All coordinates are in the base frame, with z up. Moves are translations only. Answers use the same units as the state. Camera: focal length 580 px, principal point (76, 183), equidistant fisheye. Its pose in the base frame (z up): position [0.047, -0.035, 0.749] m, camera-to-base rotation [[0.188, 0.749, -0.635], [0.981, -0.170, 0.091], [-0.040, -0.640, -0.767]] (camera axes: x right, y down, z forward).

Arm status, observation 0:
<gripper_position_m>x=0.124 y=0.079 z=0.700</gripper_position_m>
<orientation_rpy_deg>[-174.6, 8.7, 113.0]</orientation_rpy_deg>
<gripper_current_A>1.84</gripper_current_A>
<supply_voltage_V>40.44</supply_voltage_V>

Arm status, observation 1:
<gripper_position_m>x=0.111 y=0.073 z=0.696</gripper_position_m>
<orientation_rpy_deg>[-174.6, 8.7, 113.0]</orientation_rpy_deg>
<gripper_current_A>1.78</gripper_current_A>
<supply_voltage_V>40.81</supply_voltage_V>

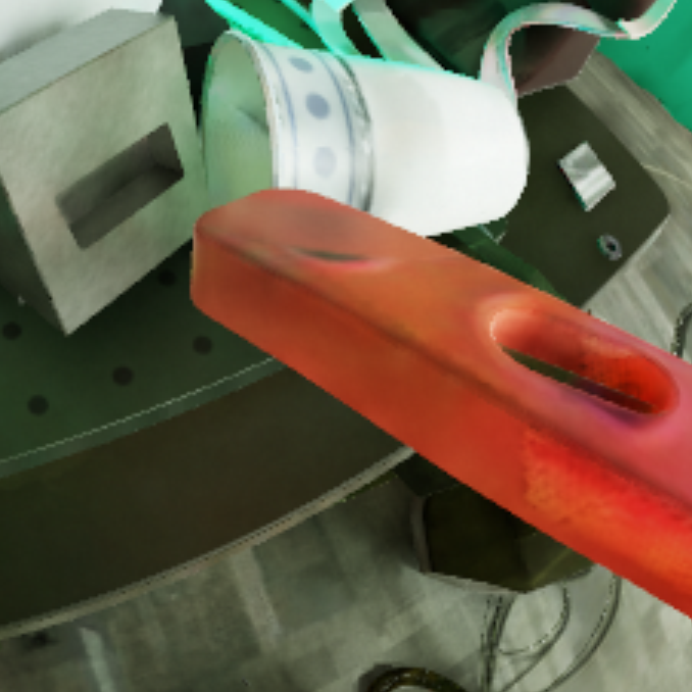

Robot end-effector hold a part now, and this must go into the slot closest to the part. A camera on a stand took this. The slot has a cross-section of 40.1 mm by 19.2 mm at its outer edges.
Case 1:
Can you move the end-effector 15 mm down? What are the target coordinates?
x=0.111 y=0.073 z=0.681
